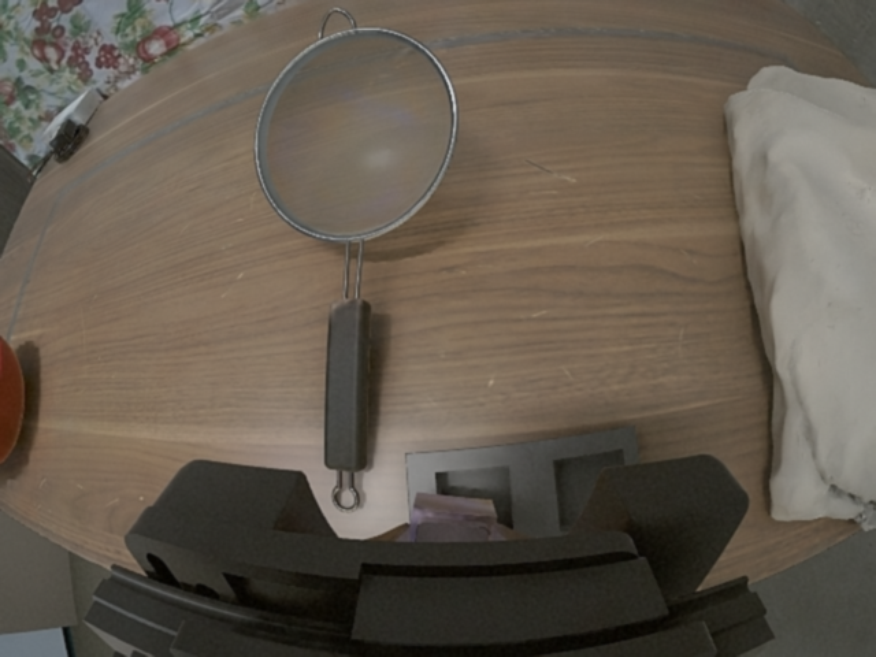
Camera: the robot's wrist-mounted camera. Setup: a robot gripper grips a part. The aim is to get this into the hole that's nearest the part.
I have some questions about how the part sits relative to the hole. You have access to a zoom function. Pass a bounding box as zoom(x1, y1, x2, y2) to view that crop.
zoom(350, 440, 540, 630)
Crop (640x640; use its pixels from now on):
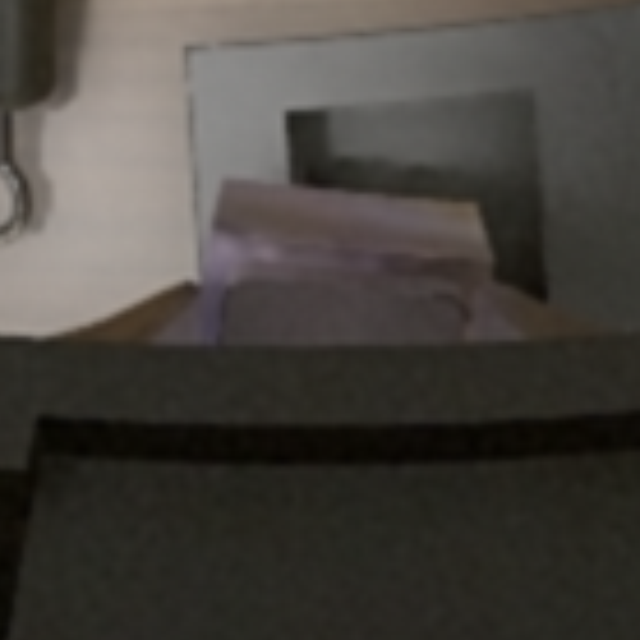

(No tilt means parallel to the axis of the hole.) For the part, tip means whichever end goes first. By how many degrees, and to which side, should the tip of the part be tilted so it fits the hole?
7° to the right

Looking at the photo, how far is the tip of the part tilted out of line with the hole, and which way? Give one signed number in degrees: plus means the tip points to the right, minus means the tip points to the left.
-7°

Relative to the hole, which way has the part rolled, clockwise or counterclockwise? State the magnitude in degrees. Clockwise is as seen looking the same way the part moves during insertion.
13° clockwise

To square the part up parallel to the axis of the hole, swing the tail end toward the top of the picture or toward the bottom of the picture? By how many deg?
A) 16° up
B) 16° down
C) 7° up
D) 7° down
A

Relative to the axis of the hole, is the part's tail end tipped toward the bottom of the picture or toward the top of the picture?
Down

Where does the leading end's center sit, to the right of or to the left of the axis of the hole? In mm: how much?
10.0 mm left

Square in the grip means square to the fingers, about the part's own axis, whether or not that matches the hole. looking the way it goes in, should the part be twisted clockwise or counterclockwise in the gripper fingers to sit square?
counterclockwise

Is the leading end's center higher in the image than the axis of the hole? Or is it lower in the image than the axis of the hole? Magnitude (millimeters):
9.8 mm lower

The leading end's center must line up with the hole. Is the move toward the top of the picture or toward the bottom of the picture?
Up
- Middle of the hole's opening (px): (417, 222)
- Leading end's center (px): (333, 304)
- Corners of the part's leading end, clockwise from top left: (221, 175), (476, 203), (438, 419), (195, 394)
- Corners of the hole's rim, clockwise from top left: (284, 110), (531, 88), (553, 330), (302, 349)
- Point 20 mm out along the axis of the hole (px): (406, 236)
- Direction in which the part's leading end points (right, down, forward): [0.02, 0.08, 1.00]
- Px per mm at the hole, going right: 7.5
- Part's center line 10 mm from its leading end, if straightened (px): (322, 316)
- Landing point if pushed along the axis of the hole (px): (343, 293)
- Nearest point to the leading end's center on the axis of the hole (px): (412, 229)
